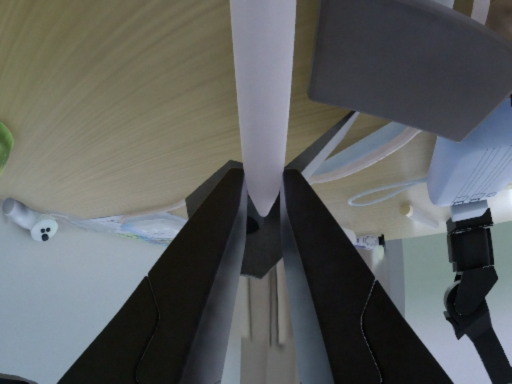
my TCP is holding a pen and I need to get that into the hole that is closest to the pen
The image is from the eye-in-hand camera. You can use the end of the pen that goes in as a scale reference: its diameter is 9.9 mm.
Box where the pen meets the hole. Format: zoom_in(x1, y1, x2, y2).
zoom_in(200, 140, 320, 260)
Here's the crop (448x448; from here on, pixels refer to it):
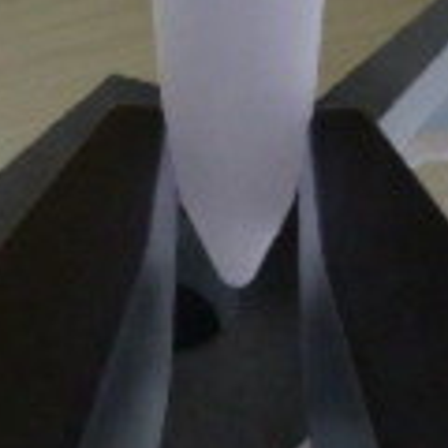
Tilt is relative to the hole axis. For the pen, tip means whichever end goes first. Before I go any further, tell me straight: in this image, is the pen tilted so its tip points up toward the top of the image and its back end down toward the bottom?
No
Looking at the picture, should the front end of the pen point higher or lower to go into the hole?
higher
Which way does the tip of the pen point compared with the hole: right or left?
Right
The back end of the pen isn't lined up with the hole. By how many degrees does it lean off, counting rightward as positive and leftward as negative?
-3.8°
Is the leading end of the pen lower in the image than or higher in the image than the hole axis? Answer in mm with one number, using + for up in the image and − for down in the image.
0.5
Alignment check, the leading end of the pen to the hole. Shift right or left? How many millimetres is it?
5.7 mm left
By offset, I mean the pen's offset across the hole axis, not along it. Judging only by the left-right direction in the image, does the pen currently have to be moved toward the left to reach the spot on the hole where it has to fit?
Yes
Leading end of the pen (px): [236, 270]
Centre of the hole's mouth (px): [168, 282]
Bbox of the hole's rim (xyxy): [96, 214, 239, 352]
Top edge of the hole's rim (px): [169, 213]
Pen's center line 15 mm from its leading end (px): [237, 161]
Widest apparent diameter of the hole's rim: 144 px
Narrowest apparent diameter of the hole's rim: 138 px
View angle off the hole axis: 14.4°
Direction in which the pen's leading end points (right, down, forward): [0.02, 0.58, 0.81]
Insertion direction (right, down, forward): [-0.05, 0.34, 0.94]
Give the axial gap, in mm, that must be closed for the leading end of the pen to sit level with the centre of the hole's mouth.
Unclear when looking along the axis: probably 0 to 9 mm. A side view would settle it.
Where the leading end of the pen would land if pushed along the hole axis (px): [234, 277]
